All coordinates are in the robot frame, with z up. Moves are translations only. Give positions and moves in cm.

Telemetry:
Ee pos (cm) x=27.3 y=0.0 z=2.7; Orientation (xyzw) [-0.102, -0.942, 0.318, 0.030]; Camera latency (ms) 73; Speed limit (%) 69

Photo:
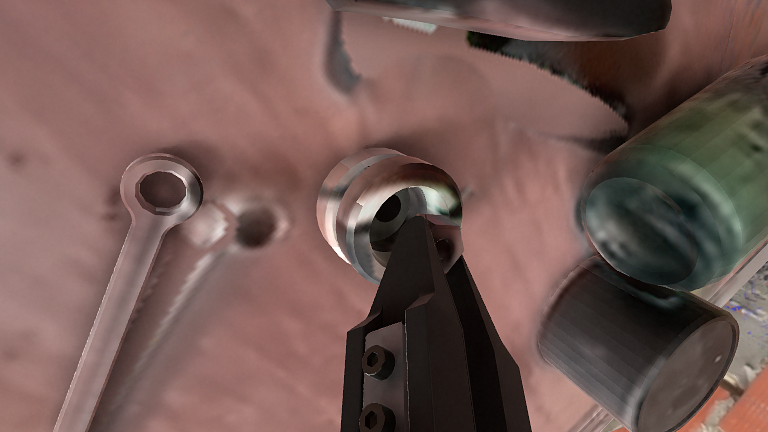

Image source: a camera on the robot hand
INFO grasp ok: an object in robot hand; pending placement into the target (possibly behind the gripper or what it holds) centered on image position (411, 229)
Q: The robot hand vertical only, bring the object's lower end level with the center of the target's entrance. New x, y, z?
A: x=27.3 y=0.0 z=2.4
